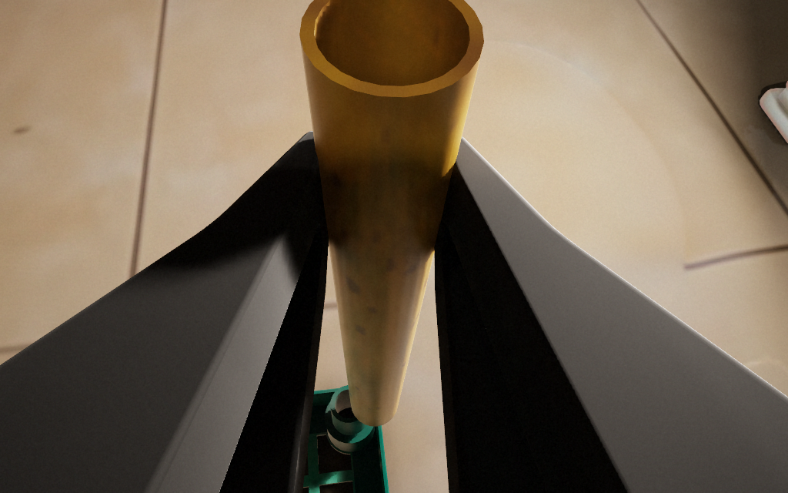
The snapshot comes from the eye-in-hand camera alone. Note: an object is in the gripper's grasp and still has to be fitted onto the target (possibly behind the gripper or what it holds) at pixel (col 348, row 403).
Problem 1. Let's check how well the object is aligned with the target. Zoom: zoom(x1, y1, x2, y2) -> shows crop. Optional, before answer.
zoom(300, 310, 450, 460)
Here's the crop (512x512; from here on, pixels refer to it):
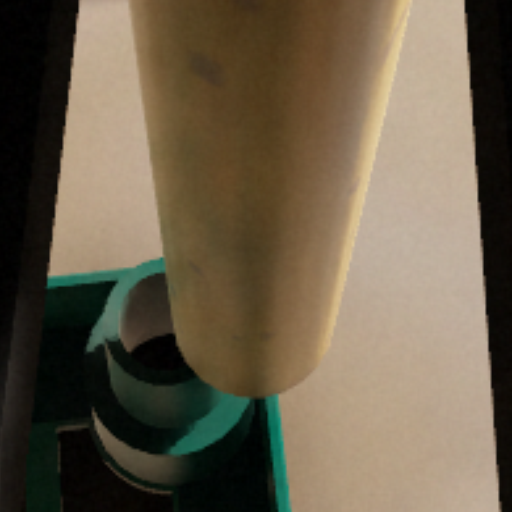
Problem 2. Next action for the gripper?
Tilt the object's back end 2.8° toward the top of the picture, pivoting on its leading end. Move the object 10.7 mm left. Then slide it straight on.
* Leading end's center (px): x=254, y=313
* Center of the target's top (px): x=166, y=320
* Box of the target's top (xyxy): [102, 257, 229, 385]
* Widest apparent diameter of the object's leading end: 166 px
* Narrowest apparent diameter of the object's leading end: 162 px
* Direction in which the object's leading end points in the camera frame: [-0.04, 0.49, 0.87]
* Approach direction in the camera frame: [-0.05, 0.53, 0.85]
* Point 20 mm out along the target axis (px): x=162, y=272
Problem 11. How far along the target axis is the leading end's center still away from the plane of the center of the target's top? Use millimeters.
Hard to tell when looking along the axis: about 0 to 14 mm. A look from the side would settle it.
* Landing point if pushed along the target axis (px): x=253, y=323
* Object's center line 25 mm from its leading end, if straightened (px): x=258, y=250
